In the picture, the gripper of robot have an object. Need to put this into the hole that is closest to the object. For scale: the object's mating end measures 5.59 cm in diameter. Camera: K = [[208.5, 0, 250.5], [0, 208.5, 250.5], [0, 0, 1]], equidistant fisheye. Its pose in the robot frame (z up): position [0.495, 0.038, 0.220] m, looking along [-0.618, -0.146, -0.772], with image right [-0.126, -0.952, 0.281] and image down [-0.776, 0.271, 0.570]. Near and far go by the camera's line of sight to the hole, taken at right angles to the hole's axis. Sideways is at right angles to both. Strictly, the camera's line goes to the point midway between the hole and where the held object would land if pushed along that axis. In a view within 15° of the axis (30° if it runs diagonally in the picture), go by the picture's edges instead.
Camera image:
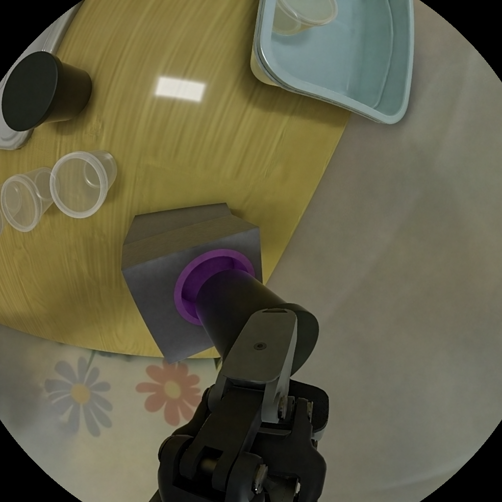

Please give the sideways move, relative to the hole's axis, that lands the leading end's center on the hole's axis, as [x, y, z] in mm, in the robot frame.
[7.2, 3.6, 0.0]
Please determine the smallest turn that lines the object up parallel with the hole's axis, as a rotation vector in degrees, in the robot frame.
[1, -5, -2]
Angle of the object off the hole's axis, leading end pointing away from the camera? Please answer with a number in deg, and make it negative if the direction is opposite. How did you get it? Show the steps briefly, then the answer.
If it were straight, the object would be seen about 43° from end-on
It's seen about 38° from end-on
Its rear end leans 43 - 38 = 5° closer to the camera, so its leading end points farther from the camera
=> 5
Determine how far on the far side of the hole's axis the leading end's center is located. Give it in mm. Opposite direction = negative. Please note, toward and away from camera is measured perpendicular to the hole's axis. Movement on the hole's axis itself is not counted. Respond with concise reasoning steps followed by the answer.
Leading end at [227, 299], hole at [217, 290]
Gap along the axis ≈ 6.7 mm
Pushed straight in, it lands at [223, 295]
Its miss has a component of 7.2 px farther from the camera
Scale that way ≈ 0.91 px/mm
Offset = 7.2 / 0.91 = 7.9 mm
=> 7.9
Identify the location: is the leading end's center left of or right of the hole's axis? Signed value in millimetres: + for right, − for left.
1.7
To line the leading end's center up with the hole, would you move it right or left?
Left
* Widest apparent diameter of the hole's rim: 74 px
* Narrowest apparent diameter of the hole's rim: 58 px
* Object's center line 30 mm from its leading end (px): [243, 318]
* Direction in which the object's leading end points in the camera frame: [-0.49, -0.28, 0.83]
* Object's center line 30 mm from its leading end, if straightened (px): [245, 320]
